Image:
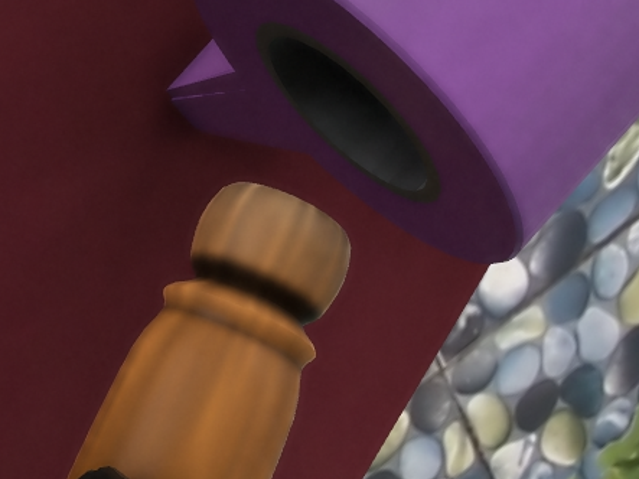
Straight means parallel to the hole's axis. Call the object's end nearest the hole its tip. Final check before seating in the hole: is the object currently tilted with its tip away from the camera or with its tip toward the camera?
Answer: It is tilted with its tip 7° away from the camera.
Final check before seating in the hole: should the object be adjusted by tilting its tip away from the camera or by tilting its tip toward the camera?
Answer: It should be adjusted by tilting its tip 7° toward the camera.
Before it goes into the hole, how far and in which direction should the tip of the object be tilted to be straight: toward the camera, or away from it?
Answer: 7° toward the camera
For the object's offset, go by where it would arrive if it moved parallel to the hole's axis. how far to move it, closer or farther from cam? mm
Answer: closer, 5 mm
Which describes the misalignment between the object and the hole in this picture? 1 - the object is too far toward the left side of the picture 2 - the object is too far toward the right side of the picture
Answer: 2
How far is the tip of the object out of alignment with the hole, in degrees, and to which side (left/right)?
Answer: 17 degrees, left
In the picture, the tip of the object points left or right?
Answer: left
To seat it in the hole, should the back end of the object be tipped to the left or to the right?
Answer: left
